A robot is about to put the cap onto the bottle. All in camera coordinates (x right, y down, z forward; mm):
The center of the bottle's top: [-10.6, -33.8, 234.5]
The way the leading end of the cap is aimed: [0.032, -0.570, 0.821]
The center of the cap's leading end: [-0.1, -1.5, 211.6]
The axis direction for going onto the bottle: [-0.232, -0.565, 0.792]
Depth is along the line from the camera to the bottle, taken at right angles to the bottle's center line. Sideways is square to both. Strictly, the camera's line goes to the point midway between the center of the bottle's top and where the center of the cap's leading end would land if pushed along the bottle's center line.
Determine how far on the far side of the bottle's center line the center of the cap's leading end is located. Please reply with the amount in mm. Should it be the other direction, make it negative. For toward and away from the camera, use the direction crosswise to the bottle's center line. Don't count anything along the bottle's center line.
12.8
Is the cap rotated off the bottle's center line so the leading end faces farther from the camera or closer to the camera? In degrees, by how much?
farther, 6°
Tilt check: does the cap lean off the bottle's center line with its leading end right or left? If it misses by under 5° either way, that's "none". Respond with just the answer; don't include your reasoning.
right
